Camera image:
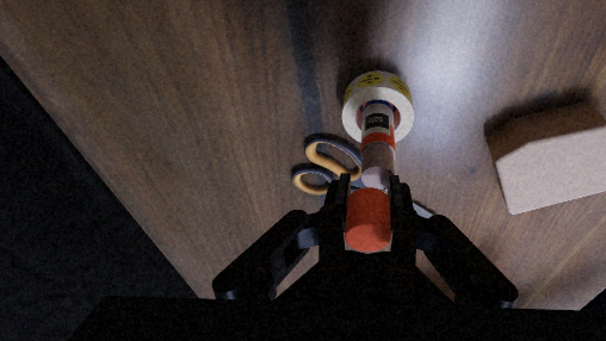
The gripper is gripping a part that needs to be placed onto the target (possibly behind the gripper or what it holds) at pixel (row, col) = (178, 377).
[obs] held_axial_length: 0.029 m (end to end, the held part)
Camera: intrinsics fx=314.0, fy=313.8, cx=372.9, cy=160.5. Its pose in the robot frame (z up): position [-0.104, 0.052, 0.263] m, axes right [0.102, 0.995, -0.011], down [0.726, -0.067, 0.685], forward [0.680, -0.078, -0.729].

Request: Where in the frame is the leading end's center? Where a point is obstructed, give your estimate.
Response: x=368, y=202
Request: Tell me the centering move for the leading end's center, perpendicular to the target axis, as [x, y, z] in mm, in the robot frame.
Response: [3.9, 5.5, 0.0]
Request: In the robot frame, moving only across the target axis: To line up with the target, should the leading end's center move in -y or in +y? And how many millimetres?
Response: +y, 5.5 mm
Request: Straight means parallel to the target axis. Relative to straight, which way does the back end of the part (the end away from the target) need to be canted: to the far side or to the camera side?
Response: Far side
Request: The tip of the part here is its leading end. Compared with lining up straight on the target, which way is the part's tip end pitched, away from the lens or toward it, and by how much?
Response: Away from the lens, 4°
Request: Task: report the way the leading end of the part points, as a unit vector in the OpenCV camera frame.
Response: [0.01, -0.63, 0.78]
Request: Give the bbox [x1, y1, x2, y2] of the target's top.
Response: [360, 166, 394, 189]
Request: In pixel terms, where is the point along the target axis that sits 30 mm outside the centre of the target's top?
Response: x=377, y=212
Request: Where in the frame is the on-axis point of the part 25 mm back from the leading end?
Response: x=367, y=233
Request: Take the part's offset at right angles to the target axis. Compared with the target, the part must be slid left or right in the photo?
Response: Right
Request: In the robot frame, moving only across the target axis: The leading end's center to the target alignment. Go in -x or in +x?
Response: +x
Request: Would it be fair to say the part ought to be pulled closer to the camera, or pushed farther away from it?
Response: pushed
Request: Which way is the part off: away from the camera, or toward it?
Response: toward
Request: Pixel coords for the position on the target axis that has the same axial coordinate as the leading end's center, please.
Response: x=377, y=205
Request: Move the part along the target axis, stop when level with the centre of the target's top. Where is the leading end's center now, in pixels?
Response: x=369, y=175
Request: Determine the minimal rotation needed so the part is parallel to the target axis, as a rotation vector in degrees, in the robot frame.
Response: [1, 4, 0]
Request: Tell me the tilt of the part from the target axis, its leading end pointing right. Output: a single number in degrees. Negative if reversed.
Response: 0
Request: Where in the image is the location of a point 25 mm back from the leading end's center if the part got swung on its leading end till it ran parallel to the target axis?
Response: x=367, y=235
